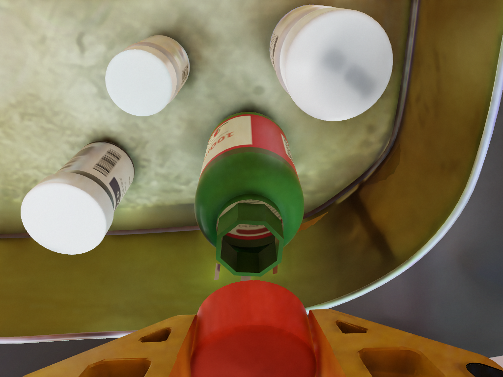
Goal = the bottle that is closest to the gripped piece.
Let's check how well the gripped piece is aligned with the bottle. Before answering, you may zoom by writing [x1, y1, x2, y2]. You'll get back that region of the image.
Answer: [150, 137, 390, 377]
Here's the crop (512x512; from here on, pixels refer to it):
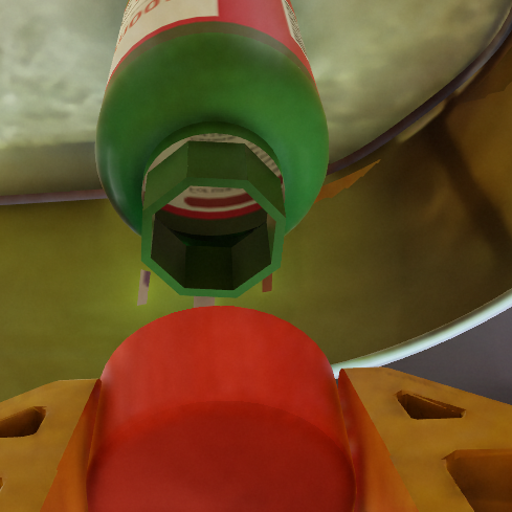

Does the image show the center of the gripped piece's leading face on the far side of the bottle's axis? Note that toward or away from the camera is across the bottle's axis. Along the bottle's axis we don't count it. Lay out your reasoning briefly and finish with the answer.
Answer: Leading end at (217, 398), bottle at (211, 240)
Gap along the axis ≈ 29.2 mm
Pushed straight on, it lands at (214, 248)
Its miss has a component of 8.6 px away from the camera
Scale that way ≈ 5.68 px/mm
Offset = 8.6 / 5.68 = 1.5 mm
Answer: yes

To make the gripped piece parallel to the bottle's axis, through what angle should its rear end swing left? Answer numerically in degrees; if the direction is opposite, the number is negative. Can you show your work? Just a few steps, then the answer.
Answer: Leading end at (217, 398)
10 mm back along its center line: (219, 469)
If it were straight, that would be at (219, 470)
The difference has a component of 0.6 px right
At about 9.62 px/mm, that's 0.6 / 9.62 = 0.1 mm
Its rear end leans asin(0.1 / 10) = 1° that way, so its leading end points left
Answer: +1
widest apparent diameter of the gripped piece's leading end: 238 px
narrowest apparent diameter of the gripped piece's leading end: 179 px
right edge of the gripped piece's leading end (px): (336, 395)
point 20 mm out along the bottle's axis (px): (213, 334)
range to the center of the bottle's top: 12.3 cm
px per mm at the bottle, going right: 6.9
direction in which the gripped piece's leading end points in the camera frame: [-0.02, -0.43, 0.90]
